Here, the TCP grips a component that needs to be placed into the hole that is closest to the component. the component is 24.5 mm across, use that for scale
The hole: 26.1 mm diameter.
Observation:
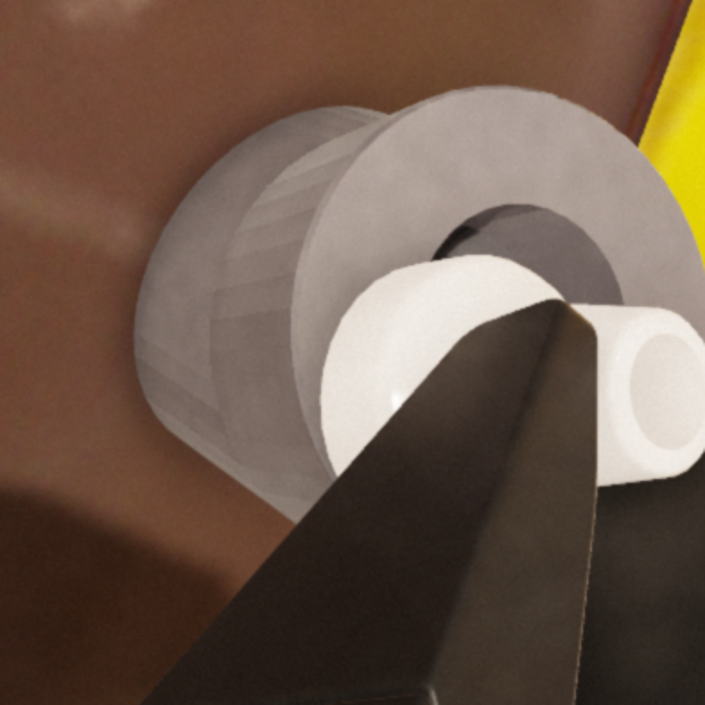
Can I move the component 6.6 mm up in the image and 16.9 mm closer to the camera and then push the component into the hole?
Not yet. That move goes the wrong way. Swing the component's back end 10° closer to the camera, pivoting on its leading end. Move the component 6.6 mm up in the image and 16.9 mm farther from the camera. Then slide it straight in.
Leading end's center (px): (432, 400)
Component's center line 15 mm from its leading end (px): (545, 396)
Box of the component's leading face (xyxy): [315, 264, 533, 543]
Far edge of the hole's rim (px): (627, 324)
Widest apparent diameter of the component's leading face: 279 px
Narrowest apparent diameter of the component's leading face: 216 px
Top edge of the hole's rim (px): (520, 203)
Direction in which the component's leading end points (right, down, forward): [-0.64, 0.17, 0.75]
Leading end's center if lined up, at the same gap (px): (582, 322)
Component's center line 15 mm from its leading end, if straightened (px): (520, 401)
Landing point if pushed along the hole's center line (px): (382, 400)
